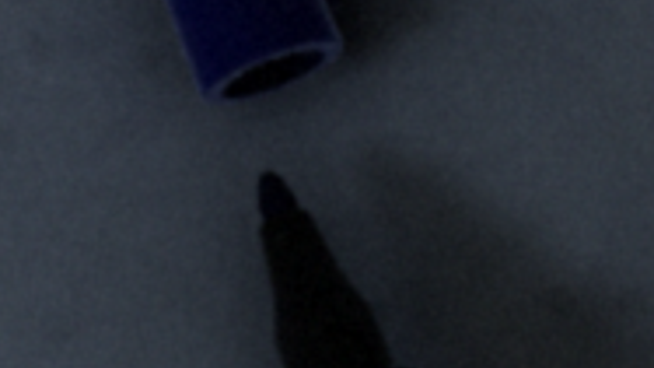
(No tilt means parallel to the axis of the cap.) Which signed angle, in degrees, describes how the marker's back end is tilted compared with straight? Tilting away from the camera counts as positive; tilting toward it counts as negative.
-13°
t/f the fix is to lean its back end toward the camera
false
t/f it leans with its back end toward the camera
true
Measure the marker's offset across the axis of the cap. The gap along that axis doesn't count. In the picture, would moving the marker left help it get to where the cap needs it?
No
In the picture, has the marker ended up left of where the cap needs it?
Yes
